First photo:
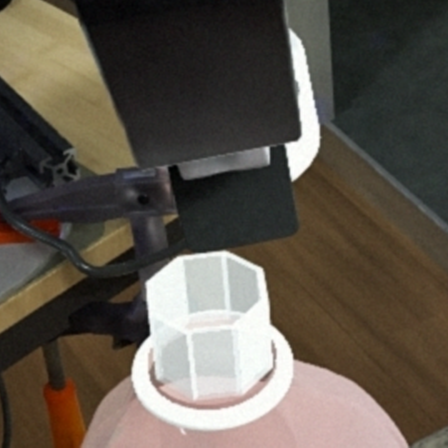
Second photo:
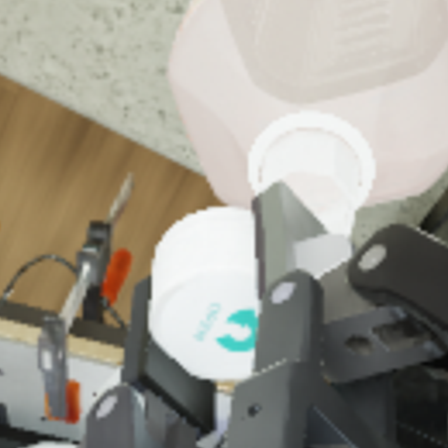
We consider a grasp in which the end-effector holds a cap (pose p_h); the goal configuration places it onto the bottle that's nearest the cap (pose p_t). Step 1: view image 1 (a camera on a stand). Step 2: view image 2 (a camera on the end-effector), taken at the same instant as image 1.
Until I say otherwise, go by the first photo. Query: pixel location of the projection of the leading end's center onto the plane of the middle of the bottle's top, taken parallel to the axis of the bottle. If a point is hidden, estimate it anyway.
[249, 244]
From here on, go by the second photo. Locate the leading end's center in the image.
[225, 266]
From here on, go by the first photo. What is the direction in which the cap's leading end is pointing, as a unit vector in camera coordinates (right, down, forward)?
[0.11, 0.77, 0.63]
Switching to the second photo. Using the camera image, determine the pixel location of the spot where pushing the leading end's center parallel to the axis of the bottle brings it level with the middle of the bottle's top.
[239, 207]
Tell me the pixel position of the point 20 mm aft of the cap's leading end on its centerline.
[225, 321]
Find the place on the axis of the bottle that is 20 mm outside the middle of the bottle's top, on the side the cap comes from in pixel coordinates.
[299, 257]
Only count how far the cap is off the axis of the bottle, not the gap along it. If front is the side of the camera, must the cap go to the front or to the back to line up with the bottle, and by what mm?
To the front, 2.7 mm.
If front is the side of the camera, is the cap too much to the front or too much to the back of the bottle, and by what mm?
Too much to the back, 2.7 mm.
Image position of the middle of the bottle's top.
[305, 210]
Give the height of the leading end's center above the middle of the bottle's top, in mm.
25.0 mm
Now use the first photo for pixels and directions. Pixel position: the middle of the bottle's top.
[206, 290]
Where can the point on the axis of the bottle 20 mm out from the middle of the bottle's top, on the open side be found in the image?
[198, 210]
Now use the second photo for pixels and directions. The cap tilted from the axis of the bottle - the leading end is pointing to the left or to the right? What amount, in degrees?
Left, 8°
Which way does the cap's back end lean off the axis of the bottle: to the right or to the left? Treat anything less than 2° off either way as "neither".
Right
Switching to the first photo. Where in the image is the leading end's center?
[241, 144]
